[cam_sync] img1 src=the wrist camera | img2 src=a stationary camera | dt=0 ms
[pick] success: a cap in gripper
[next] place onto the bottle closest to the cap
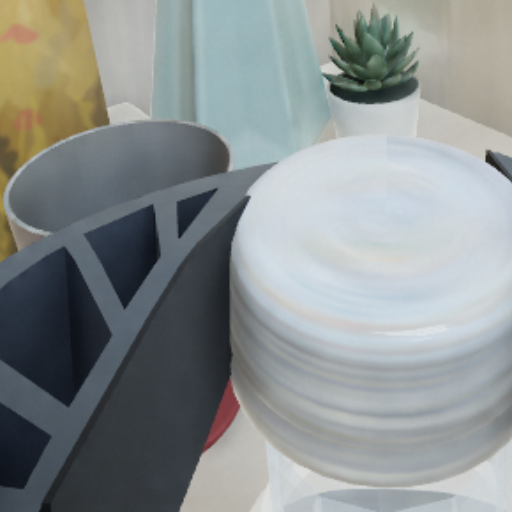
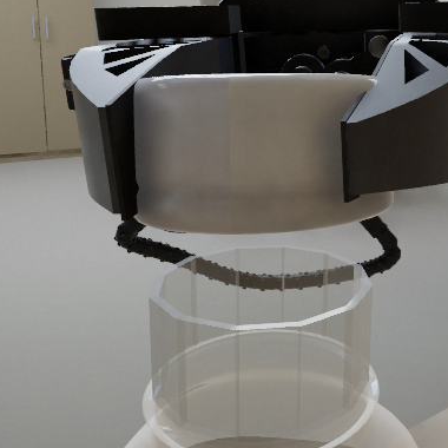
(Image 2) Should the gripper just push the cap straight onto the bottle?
Not yet. Swing the cap's upper end 2° to the right and 5° nearer to the camera, pivoting on its leading end. Shift the cap 0.19 cm nearer to the camera. Then guide it straight on.

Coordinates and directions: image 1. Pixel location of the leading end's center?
[383, 343]

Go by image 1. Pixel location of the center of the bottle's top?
[387, 404]

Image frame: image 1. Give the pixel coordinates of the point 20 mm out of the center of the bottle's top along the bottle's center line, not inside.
[380, 281]

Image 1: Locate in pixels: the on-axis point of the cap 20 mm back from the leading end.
[385, 218]

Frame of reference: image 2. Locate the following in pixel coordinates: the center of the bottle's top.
[264, 279]

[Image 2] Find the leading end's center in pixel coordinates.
[267, 206]

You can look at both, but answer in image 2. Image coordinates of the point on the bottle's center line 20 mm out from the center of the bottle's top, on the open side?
[264, 159]

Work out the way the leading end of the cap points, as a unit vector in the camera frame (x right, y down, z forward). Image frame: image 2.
[0.02, 0.99, 0.11]

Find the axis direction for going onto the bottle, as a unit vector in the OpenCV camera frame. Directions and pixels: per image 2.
[-0.04, 0.98, 0.19]

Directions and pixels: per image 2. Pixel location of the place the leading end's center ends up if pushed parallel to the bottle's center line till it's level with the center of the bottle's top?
[266, 275]

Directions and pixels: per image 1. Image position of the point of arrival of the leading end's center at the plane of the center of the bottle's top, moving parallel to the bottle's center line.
[387, 415]

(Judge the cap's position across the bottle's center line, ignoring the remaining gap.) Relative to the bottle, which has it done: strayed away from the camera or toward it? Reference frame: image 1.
toward

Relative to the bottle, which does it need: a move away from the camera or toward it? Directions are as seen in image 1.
away
